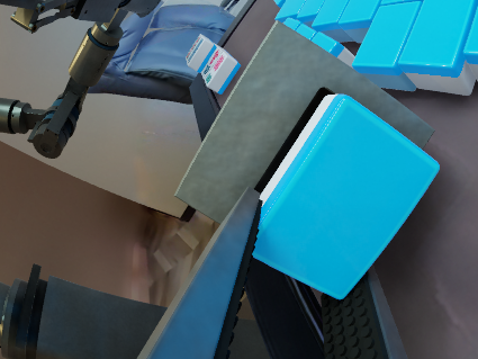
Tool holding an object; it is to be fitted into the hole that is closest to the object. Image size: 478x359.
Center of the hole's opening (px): (325, 174)
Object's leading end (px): (329, 185)
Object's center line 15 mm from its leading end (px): (338, 199)
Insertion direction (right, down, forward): [0.03, -0.22, 0.97]
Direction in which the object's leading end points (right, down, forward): [-0.03, -0.16, 0.99]
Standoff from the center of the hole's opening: 7 mm
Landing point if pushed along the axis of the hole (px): (327, 178)
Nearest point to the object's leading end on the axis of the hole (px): (327, 181)
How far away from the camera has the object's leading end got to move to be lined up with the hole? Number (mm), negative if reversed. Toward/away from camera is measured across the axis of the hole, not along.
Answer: -2
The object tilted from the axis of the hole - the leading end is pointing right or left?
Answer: Left
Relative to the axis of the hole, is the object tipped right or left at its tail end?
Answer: Right
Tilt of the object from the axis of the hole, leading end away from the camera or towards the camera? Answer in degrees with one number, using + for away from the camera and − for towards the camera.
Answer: 2
